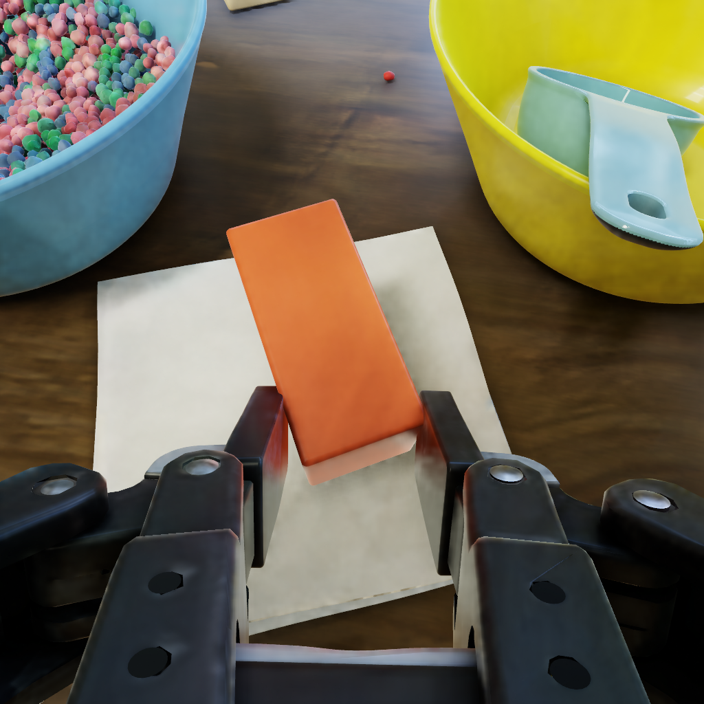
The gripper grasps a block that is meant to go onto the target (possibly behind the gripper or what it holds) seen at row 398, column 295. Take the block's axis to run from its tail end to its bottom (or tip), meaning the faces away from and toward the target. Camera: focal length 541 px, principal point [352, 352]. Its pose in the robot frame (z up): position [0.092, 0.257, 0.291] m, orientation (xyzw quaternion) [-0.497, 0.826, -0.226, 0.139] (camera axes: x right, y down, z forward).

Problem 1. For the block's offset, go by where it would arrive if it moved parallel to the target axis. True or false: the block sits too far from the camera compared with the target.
False

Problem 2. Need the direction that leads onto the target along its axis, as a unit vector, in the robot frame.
[0.00, 0.00, -1.00]

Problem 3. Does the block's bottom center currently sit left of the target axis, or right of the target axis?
Right

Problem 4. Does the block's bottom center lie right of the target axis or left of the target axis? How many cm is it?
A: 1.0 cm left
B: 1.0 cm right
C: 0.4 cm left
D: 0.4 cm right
B

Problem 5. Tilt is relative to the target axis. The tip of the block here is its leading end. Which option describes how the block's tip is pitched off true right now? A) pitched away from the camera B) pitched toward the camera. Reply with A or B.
A

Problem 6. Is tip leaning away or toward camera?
away

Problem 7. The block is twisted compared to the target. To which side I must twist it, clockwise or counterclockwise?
Clockwise

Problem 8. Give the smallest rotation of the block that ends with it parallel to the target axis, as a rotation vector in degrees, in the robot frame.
[3, 9, 0]
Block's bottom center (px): [324, 365]
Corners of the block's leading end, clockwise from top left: [245, 289], [336, 261], [412, 450], [310, 487]
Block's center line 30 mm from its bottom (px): [320, 321]
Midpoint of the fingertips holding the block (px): [350, 427]
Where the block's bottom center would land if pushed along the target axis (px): [327, 400]
